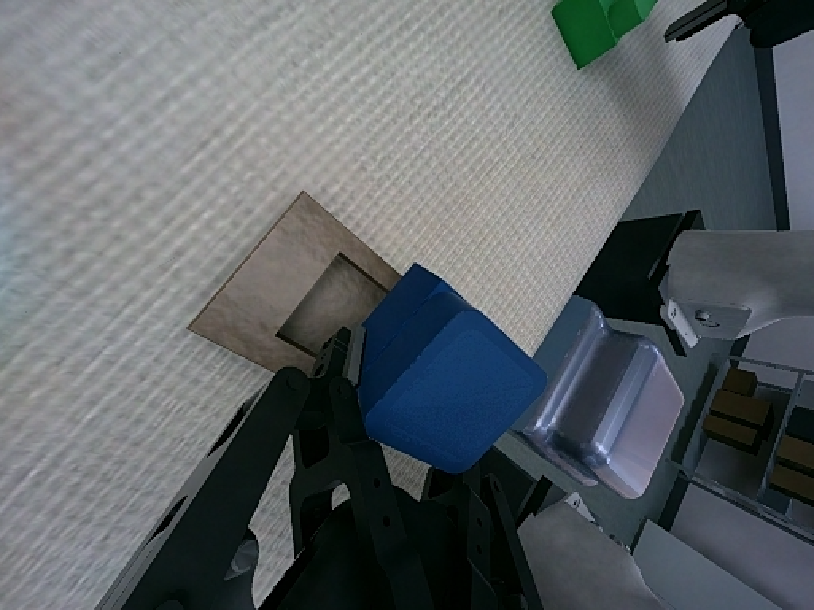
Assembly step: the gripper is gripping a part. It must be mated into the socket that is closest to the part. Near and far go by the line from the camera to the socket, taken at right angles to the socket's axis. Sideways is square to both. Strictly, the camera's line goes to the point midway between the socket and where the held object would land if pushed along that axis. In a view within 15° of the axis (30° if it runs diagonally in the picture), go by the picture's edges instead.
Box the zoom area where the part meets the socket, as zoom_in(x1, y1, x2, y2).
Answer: zoom_in(210, 160, 560, 510)
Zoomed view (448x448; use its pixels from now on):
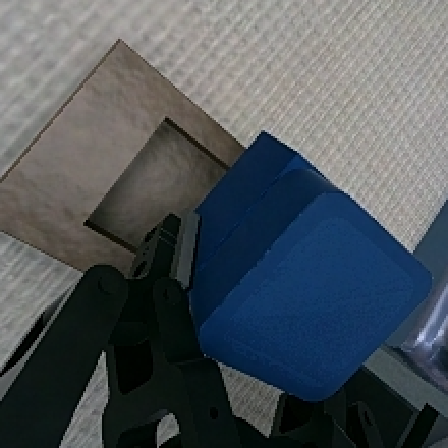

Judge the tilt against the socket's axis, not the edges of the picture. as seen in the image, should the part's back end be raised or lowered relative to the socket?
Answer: it should be raised.

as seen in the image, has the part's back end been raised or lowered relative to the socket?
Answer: it's been lowered.

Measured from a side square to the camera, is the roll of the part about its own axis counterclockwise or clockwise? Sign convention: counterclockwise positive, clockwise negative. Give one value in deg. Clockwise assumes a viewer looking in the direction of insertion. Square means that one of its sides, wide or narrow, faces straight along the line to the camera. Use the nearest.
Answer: 16

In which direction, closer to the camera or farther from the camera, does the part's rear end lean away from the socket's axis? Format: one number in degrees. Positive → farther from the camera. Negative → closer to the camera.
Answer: -2

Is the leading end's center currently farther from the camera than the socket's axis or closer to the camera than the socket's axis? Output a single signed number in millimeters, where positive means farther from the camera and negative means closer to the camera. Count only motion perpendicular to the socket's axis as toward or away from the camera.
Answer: 29.2
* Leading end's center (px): (265, 225)
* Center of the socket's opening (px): (179, 205)
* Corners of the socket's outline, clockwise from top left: (166, 116), (257, 189), (191, 285), (82, 224)
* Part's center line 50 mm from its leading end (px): (313, 293)
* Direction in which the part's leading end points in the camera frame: [-0.28, -0.33, 0.90]

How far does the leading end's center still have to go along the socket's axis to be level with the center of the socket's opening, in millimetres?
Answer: Can't tell exactly from this far: probably 26 to 44 mm. A closer look would help.
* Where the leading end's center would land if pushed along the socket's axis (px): (235, 210)
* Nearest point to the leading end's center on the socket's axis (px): (200, 219)
